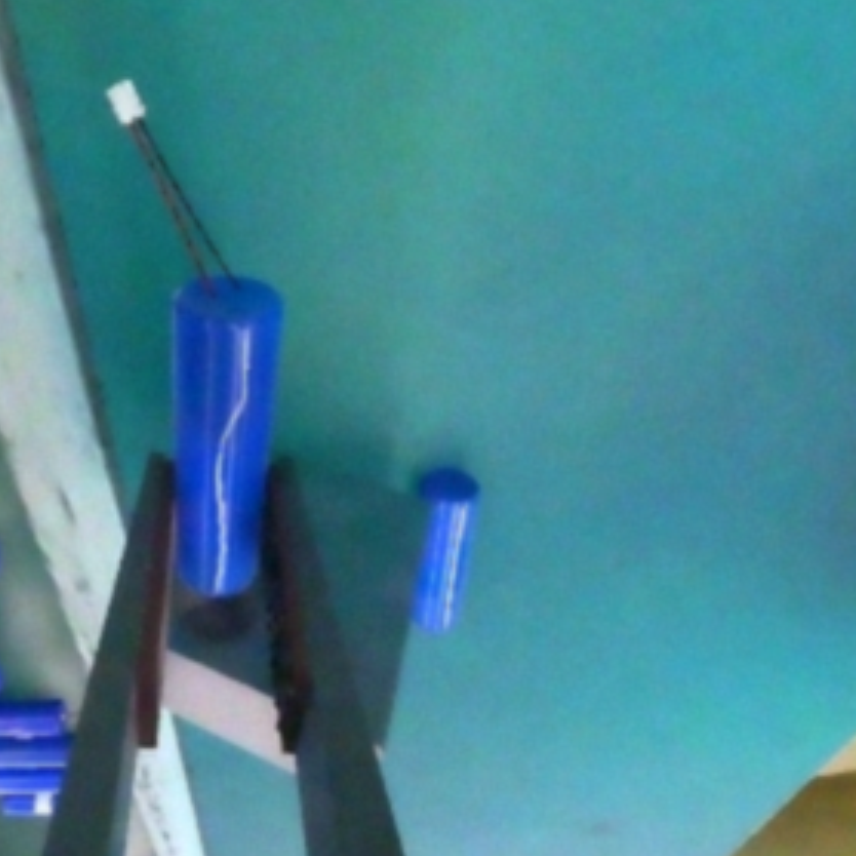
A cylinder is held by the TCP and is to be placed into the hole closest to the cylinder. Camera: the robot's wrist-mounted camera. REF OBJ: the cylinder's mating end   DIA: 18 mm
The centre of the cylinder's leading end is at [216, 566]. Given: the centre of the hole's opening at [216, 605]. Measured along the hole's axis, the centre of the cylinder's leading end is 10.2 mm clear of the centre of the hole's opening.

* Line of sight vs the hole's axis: 37°
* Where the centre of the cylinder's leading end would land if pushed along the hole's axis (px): [213, 594]

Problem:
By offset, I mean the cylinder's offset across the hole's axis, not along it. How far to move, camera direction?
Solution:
2.8 mm toward the camera.

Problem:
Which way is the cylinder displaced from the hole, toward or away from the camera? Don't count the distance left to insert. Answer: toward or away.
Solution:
away

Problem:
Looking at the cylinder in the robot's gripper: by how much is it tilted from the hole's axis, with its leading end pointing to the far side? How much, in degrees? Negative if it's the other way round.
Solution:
1

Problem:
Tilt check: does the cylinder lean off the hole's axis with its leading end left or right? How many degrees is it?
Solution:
Right, 3°
